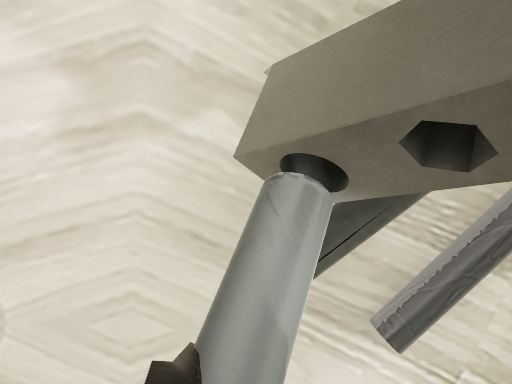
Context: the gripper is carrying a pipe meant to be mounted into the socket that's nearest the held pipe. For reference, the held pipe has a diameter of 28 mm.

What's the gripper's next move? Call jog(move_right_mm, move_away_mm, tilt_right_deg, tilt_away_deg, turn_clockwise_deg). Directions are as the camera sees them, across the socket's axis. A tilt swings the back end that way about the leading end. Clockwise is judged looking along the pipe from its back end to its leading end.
jog(3.2, 6.1, 0, 16, 0)
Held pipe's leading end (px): [296, 197]
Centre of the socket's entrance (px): [313, 173]
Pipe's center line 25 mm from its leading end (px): [278, 249]
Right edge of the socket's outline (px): [348, 185]
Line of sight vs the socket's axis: 62°
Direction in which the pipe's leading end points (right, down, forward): [0.31, -0.71, 0.63]
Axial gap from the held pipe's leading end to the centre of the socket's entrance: 15.4 mm
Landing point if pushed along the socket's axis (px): [308, 164]
